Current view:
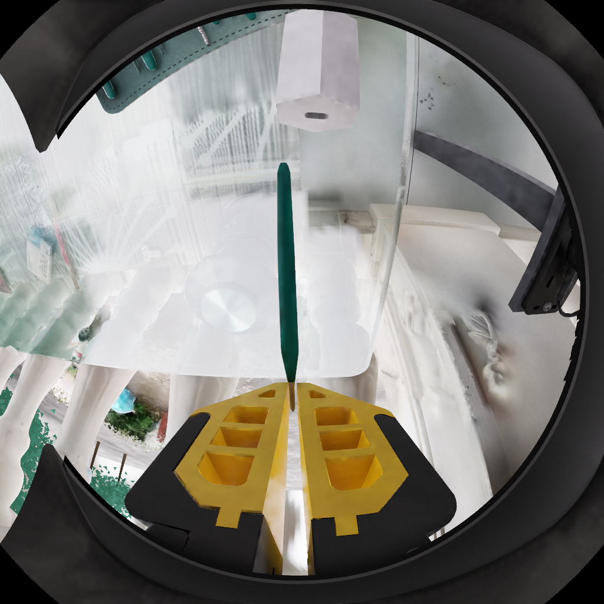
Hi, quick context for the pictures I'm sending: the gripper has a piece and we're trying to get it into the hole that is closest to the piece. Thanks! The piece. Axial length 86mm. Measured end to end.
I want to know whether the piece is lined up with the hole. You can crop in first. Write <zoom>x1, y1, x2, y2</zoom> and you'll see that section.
<zoom>180, 60, 390, 270</zoom>
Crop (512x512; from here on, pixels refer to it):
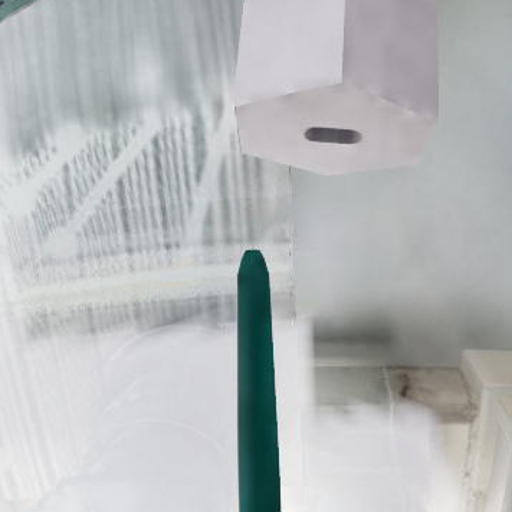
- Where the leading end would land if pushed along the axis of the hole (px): [262, 116]
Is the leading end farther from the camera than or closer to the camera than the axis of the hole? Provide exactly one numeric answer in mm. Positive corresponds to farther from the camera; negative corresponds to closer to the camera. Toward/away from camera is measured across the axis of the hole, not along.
-4.5
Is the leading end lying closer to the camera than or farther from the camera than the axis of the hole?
Closer
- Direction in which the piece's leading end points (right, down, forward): [-0.03, -0.94, -0.33]
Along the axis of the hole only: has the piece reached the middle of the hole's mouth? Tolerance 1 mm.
No
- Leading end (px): [252, 250]
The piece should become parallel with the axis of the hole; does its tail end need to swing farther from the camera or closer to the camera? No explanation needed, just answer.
Closer
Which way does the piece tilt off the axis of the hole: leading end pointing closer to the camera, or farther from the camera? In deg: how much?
6° closer
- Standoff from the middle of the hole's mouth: 18.5 mm
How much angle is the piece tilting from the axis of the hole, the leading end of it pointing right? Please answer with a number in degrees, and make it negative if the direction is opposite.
-5
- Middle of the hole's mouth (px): [332, 135]
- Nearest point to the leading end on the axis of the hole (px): [326, 264]
